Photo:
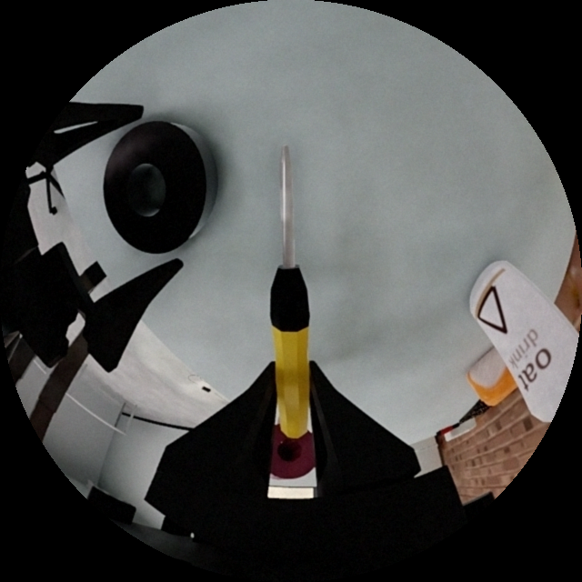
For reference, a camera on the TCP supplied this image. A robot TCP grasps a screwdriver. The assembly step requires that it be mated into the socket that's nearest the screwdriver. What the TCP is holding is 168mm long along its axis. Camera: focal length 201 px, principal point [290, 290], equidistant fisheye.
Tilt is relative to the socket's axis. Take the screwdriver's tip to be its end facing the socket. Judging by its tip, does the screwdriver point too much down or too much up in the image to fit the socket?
down
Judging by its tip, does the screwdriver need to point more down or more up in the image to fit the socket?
up
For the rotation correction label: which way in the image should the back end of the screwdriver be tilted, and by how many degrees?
Right, 15°
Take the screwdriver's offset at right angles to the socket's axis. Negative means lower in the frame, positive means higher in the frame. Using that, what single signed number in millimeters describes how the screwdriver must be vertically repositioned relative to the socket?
-12.0 mm
